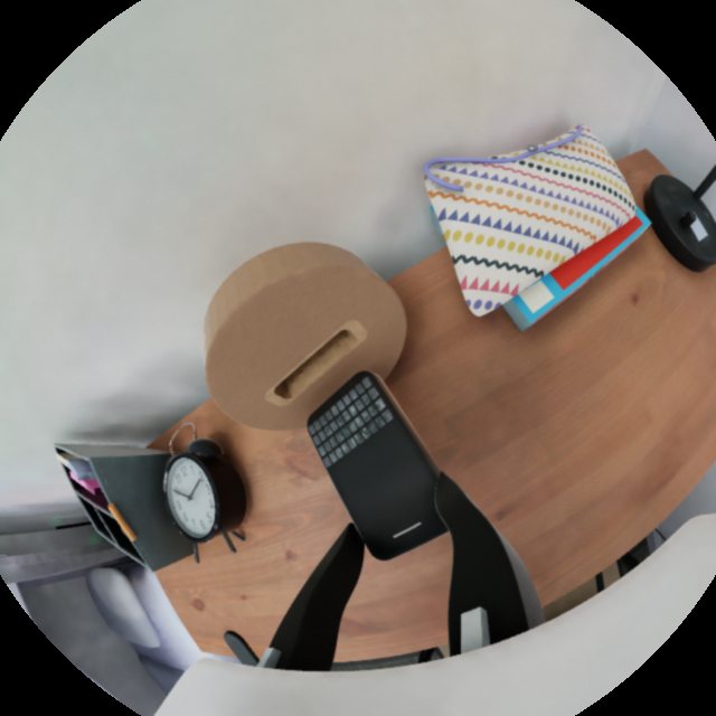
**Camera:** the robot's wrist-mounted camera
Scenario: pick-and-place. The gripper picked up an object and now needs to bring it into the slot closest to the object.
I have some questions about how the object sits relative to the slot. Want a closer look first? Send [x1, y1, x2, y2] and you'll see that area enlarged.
[100, 240, 480, 620]
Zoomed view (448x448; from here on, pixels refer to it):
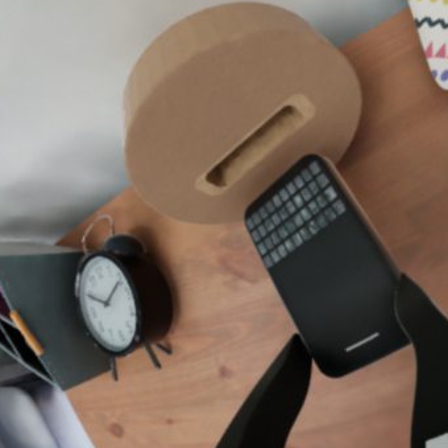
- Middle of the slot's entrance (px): [253, 148]
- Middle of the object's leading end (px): [279, 182]
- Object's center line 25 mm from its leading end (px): [301, 222]
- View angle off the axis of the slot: 48°
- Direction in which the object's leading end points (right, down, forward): [-0.46, -0.73, 0.51]
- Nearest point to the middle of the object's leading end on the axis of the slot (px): [261, 165]
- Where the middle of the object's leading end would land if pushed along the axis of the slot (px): [271, 167]

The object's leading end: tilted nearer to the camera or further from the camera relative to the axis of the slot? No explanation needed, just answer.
Nearer

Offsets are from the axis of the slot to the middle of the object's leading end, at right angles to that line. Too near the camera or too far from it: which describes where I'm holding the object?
Too far from it.

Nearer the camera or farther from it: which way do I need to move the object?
Nearer the camera.

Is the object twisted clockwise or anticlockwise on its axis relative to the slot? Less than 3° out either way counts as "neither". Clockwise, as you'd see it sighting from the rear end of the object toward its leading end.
Anticlockwise

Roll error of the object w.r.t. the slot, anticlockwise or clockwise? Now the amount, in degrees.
Anticlockwise, 10°
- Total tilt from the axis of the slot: 8°
